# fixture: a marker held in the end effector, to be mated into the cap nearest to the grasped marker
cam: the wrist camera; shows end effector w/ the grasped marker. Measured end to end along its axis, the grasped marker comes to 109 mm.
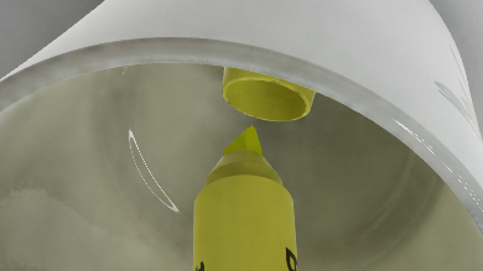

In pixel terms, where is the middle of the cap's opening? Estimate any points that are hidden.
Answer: [265, 100]

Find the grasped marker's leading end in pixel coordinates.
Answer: [244, 131]

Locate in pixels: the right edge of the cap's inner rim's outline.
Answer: [306, 109]

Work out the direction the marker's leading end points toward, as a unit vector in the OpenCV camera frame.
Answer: [-0.05, -0.81, 0.58]

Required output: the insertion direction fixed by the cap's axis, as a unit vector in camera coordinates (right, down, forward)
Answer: [0.18, -0.93, 0.33]

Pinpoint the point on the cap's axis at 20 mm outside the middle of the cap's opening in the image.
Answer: [244, 202]

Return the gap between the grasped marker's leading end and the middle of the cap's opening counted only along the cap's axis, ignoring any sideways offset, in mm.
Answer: 11

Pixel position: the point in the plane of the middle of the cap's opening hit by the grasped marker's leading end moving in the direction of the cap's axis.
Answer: [256, 74]

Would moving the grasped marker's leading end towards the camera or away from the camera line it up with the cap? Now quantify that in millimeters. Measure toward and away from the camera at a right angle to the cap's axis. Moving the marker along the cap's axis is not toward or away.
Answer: 9 mm away

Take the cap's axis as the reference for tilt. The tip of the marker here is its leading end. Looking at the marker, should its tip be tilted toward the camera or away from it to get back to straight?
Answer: toward

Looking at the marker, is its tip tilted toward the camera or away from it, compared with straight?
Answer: away
